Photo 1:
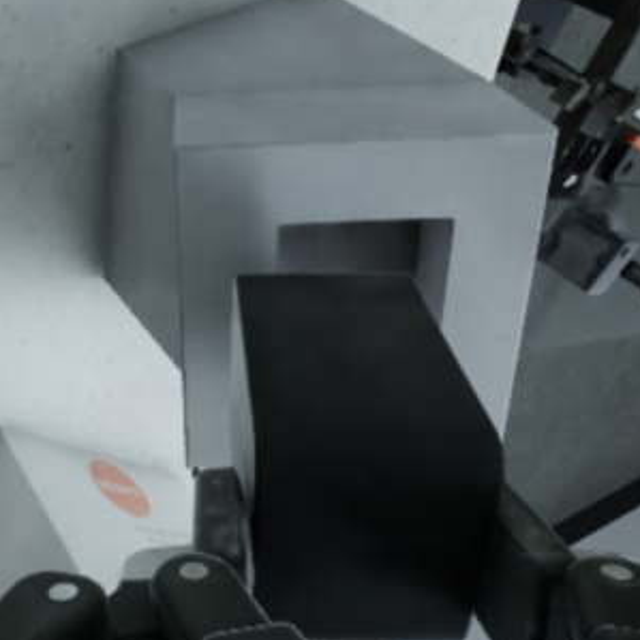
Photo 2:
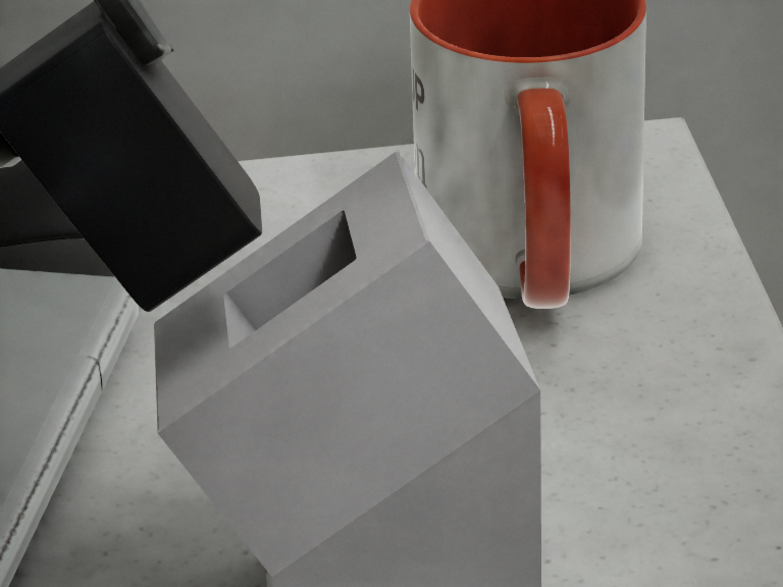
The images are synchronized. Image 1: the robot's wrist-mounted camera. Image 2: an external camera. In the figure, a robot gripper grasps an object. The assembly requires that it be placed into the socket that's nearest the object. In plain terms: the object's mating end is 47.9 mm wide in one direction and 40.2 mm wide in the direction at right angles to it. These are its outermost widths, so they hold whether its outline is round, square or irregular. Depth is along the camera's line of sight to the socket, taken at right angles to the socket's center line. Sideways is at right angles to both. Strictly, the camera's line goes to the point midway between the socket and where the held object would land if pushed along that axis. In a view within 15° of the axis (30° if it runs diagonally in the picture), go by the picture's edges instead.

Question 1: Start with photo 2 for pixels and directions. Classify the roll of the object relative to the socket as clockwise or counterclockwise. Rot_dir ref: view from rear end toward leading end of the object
clockwise
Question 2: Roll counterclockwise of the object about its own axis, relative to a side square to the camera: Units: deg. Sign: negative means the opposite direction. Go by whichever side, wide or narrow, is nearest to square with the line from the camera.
-11
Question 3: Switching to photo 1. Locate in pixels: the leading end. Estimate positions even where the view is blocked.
(311, 350)
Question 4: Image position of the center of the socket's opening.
(359, 312)
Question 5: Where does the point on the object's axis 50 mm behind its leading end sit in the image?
(343, 474)
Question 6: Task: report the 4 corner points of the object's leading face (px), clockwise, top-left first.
(233, 274), (404, 273), (384, 420), (228, 420)
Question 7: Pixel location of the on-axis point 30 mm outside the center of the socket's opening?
(381, 369)
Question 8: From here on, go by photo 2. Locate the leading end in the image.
(206, 254)
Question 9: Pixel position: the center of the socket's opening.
(288, 277)
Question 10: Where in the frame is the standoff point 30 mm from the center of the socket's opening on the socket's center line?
(226, 196)
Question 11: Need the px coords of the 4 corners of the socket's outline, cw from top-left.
(223, 294), (343, 209), (357, 258), (229, 349)
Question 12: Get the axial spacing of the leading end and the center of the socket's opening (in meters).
0.020 m
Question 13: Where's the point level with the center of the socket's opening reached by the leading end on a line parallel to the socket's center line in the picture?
(246, 307)
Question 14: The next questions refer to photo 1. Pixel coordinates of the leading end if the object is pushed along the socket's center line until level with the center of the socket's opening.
(302, 315)
